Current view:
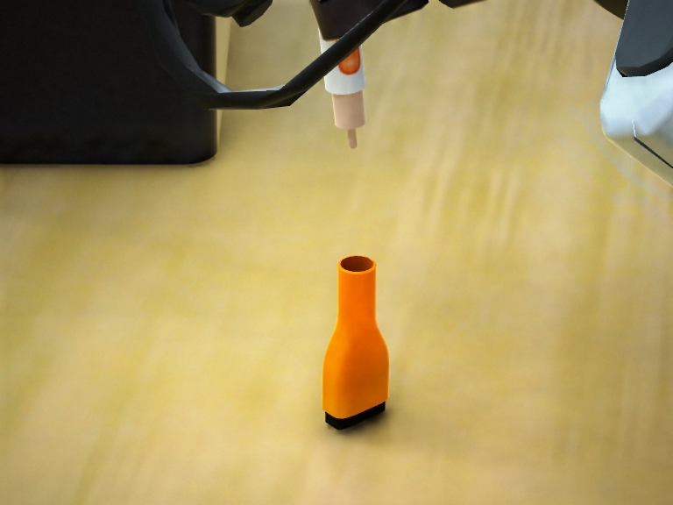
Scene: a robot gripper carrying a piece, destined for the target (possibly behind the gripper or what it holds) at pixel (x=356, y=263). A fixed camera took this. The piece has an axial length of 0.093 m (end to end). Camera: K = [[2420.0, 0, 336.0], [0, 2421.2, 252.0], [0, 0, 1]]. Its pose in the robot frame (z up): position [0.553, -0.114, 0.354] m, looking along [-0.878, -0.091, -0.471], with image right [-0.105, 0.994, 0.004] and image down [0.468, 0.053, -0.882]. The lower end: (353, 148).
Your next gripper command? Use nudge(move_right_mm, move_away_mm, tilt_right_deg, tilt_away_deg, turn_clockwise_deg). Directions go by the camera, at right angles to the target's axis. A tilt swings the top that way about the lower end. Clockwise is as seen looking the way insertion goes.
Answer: nudge(1.2, 2.8, 6, 0, 0)

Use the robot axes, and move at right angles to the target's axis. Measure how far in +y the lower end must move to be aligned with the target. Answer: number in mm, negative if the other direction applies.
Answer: 1.0

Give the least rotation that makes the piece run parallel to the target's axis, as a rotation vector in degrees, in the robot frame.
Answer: [-6, 0, 0]

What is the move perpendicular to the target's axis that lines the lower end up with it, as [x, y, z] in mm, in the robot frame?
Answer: [-2.9, 1.0, 0.0]

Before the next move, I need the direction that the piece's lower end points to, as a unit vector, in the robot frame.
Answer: [-0.01, 0.10, -1.00]

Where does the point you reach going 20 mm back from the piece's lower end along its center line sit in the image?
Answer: (346, 77)

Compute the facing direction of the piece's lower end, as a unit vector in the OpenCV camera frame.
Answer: [0.09, 0.88, 0.46]

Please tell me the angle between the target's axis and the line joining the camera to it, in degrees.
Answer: 62 degrees

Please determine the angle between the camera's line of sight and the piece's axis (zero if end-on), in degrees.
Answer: 65 degrees

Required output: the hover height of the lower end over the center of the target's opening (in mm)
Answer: 35.3 mm

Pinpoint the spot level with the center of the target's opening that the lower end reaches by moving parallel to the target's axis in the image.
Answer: (352, 268)

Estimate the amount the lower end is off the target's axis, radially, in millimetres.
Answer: 3.1 mm
